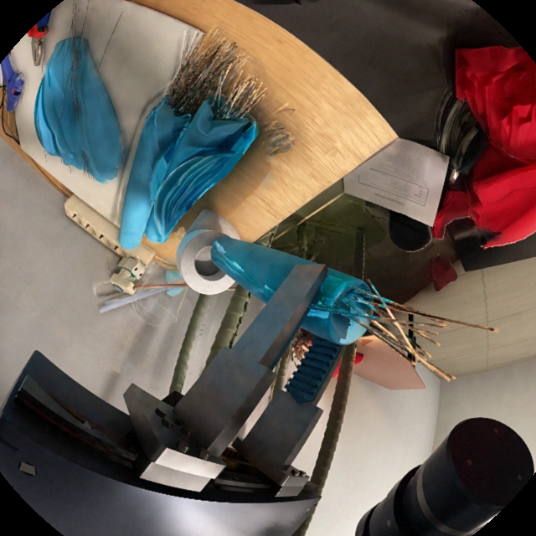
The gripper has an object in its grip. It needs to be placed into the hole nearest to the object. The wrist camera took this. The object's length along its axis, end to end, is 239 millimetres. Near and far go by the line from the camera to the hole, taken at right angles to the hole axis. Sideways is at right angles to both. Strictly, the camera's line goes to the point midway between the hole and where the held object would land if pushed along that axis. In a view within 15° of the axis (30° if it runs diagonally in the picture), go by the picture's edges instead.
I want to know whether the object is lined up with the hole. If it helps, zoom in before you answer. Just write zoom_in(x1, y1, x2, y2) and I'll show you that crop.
zoom_in(160, 180, 290, 310)
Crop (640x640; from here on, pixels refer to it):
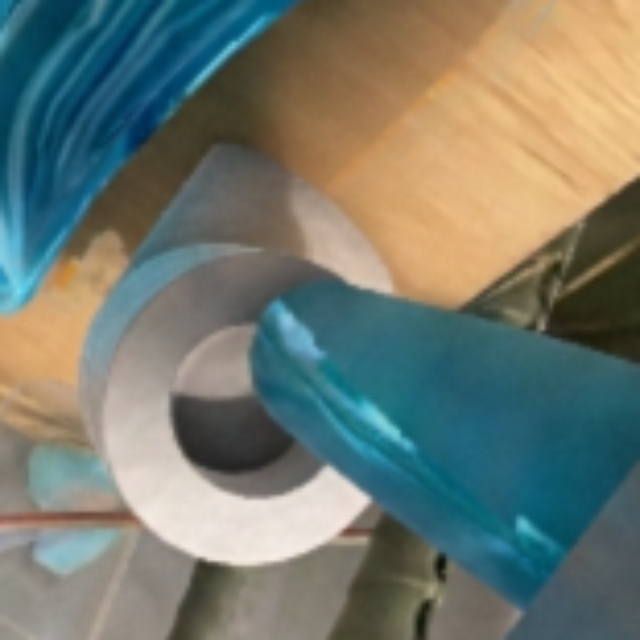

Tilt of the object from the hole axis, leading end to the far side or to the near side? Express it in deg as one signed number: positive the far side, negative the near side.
1

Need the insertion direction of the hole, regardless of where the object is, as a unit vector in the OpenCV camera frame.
[-0.48, -0.20, 0.86]

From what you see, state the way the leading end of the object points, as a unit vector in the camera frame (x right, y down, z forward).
[-0.46, -0.21, 0.86]

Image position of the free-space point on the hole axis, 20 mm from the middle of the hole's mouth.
(283, 429)

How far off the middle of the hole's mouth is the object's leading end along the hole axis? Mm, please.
Hard to tell from this far: roughly 0 to 18 mm. A closer look would help.

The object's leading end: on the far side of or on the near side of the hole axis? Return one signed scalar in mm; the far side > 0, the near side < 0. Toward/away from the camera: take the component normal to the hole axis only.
8

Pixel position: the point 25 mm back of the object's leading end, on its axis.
(365, 381)

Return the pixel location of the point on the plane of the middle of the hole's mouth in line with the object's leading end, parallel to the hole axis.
(323, 360)

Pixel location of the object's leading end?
(328, 362)
